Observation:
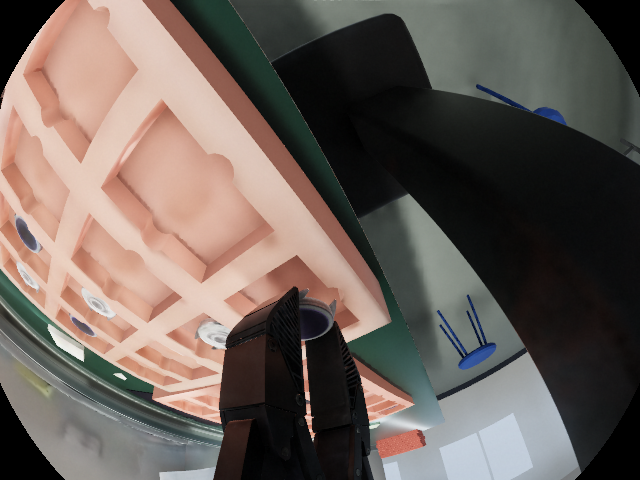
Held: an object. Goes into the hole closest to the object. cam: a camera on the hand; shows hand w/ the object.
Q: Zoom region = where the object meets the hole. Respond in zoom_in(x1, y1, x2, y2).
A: zoom_in(180, 190, 440, 450)
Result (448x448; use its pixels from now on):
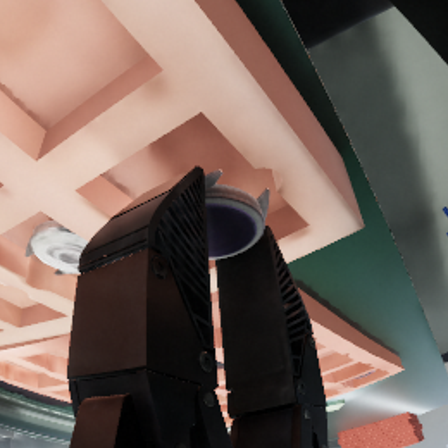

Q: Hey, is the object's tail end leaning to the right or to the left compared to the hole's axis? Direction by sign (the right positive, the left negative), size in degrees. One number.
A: -1

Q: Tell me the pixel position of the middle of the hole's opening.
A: (200, 212)

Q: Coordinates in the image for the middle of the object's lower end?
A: (207, 212)

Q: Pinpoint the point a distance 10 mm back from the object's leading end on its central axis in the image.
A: (208, 233)

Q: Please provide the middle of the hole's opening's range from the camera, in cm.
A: 16.4 cm

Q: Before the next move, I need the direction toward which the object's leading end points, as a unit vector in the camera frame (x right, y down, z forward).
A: [-0.11, -0.58, 0.81]

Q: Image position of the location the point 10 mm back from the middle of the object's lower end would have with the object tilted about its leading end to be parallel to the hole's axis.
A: (209, 233)

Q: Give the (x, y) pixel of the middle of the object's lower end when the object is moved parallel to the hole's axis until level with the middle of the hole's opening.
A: (207, 209)
